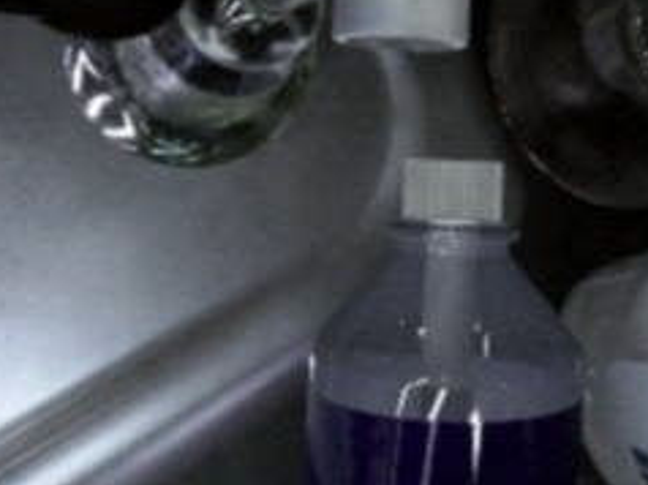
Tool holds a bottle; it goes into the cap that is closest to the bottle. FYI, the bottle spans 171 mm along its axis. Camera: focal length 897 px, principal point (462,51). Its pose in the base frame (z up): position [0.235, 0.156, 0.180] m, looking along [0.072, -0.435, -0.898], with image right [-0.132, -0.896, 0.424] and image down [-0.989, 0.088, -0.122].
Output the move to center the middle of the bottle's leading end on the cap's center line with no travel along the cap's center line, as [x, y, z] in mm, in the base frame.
[1.9, 11.1, -1.2]

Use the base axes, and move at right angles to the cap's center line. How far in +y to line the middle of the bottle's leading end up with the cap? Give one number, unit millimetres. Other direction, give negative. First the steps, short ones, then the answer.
Move right ≈ -10.8 mm, along [-0.17, -0.91, 0.38]
Move away from the camera ≈ -3.2 mm, along [-0.02, -0.39, -0.92]
y: -10.8 × -0.91 + -3.2 × -0.39 = 11.1 mm
Final answer: +11.1

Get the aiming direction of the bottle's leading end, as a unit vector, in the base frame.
[0.98, -0.18, 0.03]

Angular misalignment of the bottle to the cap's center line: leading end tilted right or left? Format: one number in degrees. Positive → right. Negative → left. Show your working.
Leading end at (455,160)
30 mm back along its center line: (448,332)
If it were straight, that would be at (448,331)
The difference has a component of 0.0 px left
At about 5.67 px/mm, that's 0.0 / 5.67 = 0.0 mm
Its tail end leans asin(0.0 / 30) = 0° that way
Final answer: 0

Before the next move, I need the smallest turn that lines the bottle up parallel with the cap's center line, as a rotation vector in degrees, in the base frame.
[0, -1, 1]

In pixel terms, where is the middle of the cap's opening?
(400,43)

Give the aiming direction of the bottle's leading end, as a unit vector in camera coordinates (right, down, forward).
[0.04, -0.99, 0.12]

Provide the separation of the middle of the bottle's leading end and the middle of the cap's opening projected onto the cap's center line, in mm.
20.3

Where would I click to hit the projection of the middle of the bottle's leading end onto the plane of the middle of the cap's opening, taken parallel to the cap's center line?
(460,48)
